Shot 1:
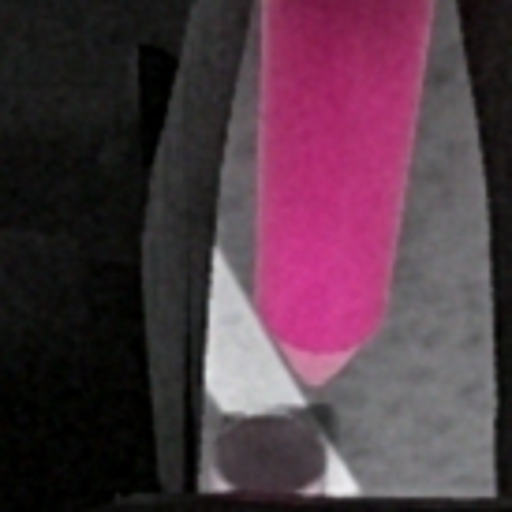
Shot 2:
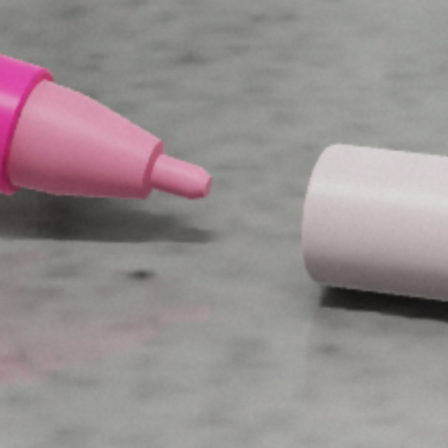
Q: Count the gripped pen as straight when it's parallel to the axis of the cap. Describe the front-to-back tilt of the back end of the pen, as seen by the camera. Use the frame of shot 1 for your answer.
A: Leaning toward the camera
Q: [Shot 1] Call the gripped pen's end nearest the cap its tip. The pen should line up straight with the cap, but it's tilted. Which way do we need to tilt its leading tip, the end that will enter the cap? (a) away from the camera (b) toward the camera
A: b
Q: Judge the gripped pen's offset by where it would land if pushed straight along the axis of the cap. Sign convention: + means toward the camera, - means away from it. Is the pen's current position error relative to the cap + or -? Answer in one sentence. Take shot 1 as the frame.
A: The error is -.
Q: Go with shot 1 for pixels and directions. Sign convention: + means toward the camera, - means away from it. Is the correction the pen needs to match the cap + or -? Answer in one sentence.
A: The correction is +.
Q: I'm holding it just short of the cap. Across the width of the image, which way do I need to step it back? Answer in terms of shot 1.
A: To the left.
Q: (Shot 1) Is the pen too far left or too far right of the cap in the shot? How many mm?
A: Right, 5.7 mm
